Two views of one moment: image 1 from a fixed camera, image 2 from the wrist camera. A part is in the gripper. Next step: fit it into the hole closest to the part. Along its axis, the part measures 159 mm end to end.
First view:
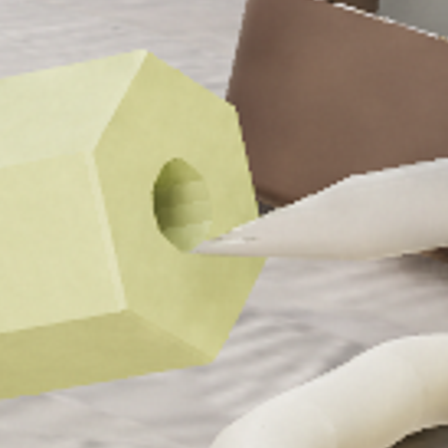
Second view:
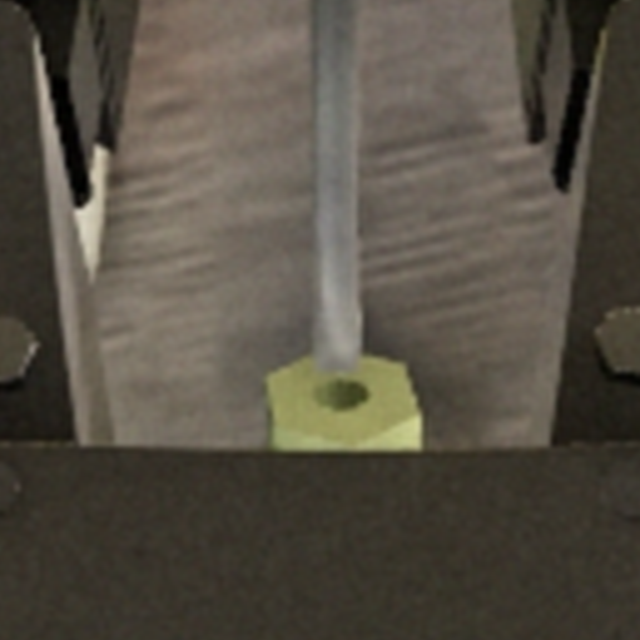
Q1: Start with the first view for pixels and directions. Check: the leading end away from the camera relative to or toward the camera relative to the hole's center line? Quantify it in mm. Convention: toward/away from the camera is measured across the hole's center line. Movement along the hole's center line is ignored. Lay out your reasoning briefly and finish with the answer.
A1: The first view: leading end at (210, 247), hole at (182, 205)
The second view: leading end at (337, 371), hole at (341, 395)
Let g be the gap along the axis, d the offset away from the first view's camera, and s the offset downward in the first view
s ≈ 3.2 mm
In the first view it looks 1.4 mm out along the axis: 0.84 g + 0.54 d = 1.4
In the second view it looks -0.5 mm across the axis (right is positive): -1.0 d - 0.07 s = -0.5
Solving: g = 1.5 mm, d = 0.3 mm
=> Away, 0.3 mm
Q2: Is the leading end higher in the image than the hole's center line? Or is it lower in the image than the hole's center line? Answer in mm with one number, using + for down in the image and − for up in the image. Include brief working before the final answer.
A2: Leading end at (210, 247), hole at (182, 205)
Gap along the axis ≈ 1.5 mm
Pushed straight in, it lands at (192, 250)
Its miss has a component of 46.1 px down in the image
Scale that way ≈ 14.63 px/mm
Offset = 46.1 / 14.63 = 3.2 mm
=> +3.2
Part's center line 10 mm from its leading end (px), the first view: (333, 223)
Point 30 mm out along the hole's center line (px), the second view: (340, 197)
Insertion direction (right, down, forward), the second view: [-0.08, 0.91, 0.40]
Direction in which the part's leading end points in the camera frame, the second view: [-0.07, 0.91, 0.41]
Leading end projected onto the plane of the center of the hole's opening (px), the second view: (337, 380)
